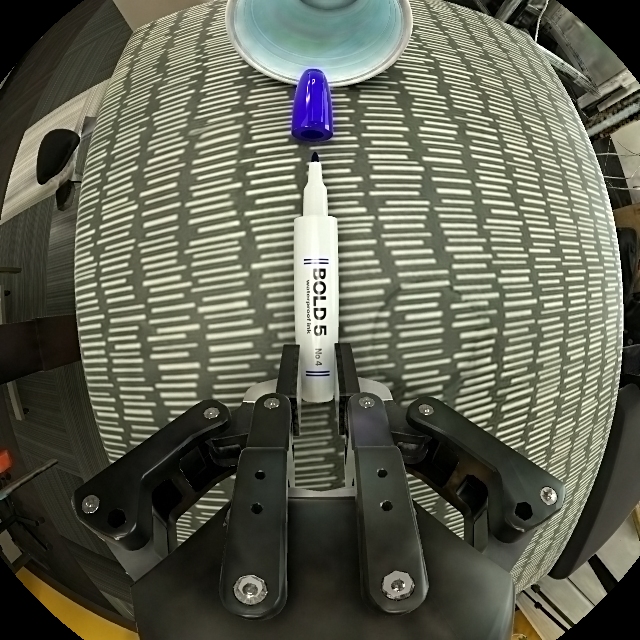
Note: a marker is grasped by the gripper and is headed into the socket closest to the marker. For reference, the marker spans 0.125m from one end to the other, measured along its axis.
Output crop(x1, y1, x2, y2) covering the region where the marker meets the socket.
crop(250, 90, 350, 190)
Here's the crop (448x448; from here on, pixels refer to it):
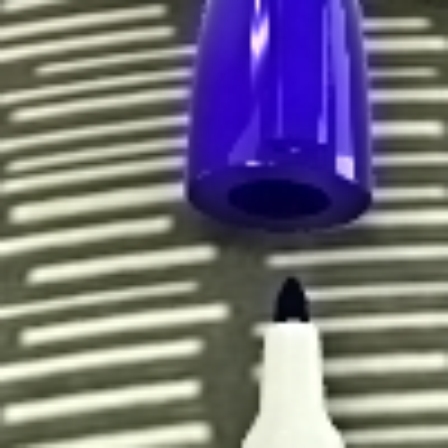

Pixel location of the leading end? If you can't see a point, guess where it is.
[291, 275]

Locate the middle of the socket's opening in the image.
[279, 198]

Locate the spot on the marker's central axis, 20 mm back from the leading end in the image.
[293, 426]

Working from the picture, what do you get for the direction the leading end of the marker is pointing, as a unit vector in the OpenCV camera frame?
[-0.01, -1.00, -0.06]

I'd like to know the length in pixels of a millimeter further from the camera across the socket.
4.2

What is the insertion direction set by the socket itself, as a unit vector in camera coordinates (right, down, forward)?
[0.00, -0.99, -0.10]

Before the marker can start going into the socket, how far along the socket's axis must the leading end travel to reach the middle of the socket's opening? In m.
0.0132 m

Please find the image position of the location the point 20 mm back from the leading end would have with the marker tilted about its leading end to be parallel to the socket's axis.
[290, 429]

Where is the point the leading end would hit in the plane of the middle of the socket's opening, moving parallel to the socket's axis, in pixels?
[292, 185]

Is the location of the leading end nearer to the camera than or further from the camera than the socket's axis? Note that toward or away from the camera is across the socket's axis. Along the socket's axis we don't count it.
nearer

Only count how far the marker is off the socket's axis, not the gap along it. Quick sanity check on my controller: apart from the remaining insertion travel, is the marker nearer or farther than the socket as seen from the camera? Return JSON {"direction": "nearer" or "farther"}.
{"direction": "nearer"}

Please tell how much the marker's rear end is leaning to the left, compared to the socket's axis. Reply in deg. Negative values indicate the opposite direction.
-1

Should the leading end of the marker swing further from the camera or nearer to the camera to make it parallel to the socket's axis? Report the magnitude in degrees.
nearer, 2°

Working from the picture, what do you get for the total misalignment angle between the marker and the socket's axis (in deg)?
2°
